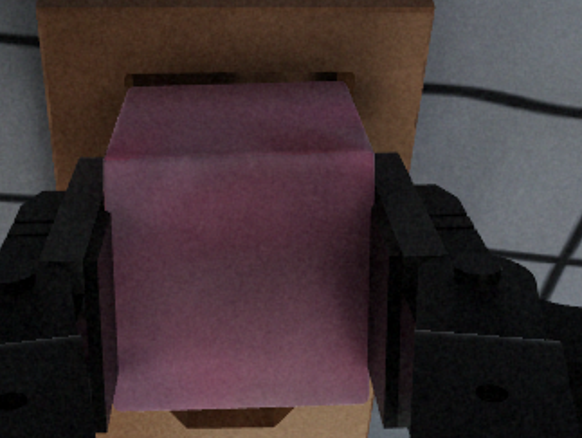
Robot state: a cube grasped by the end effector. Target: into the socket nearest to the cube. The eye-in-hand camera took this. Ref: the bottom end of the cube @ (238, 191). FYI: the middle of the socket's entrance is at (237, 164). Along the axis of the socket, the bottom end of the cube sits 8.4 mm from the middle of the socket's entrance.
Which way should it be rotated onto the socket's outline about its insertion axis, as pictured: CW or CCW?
CW
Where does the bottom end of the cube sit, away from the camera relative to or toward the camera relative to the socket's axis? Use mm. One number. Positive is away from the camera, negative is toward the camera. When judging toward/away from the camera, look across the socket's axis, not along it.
-1.7
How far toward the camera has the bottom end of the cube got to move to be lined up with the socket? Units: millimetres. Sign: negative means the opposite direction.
-1.7
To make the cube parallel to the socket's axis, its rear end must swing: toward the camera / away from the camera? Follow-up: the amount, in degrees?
away, 22 degrees
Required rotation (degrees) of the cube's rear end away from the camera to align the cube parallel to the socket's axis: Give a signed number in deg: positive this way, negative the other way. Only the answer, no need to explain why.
+22
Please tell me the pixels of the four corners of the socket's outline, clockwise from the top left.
(122, 72), (356, 71), (337, 244), (132, 246)
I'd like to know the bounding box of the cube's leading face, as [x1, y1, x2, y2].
[126, 79, 346, 297]
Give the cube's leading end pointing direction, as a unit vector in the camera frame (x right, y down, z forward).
[-0.01, -0.28, 0.96]
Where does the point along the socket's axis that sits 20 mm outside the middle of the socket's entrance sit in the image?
(241, 253)
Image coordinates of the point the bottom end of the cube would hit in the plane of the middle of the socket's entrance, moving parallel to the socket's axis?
(236, 156)
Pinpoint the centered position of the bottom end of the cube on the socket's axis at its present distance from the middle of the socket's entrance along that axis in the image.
(238, 199)
